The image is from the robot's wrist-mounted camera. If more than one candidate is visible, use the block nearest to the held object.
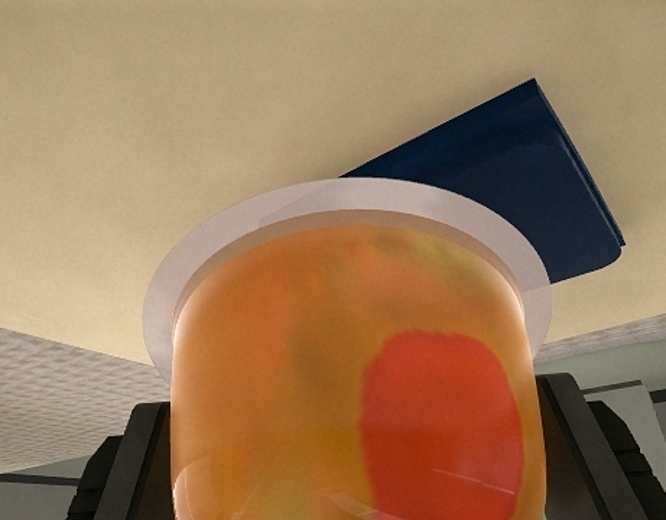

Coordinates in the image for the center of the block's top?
[471, 255]
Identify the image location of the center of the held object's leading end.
[347, 349]
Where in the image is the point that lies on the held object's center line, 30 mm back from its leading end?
[355, 483]
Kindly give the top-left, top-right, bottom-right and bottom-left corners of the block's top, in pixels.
[293, 249], [552, 129], [630, 261], [427, 323]
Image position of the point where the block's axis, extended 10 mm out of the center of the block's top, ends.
[478, 293]
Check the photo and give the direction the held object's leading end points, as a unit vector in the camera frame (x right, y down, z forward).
[-0.05, -0.68, 0.73]
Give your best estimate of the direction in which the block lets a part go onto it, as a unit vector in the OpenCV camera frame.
[-0.05, -0.87, 0.49]
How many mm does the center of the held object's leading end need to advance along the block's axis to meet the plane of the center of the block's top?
20.1 mm
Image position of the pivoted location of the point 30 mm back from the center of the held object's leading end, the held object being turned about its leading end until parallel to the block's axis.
[355, 496]
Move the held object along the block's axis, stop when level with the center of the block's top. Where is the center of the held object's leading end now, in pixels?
[342, 270]
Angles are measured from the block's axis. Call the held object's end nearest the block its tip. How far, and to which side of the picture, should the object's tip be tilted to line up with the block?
3° to the right
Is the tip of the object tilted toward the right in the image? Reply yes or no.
no
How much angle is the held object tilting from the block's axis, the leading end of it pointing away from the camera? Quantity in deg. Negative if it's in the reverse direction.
+18
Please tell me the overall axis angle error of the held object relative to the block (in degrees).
18 degrees
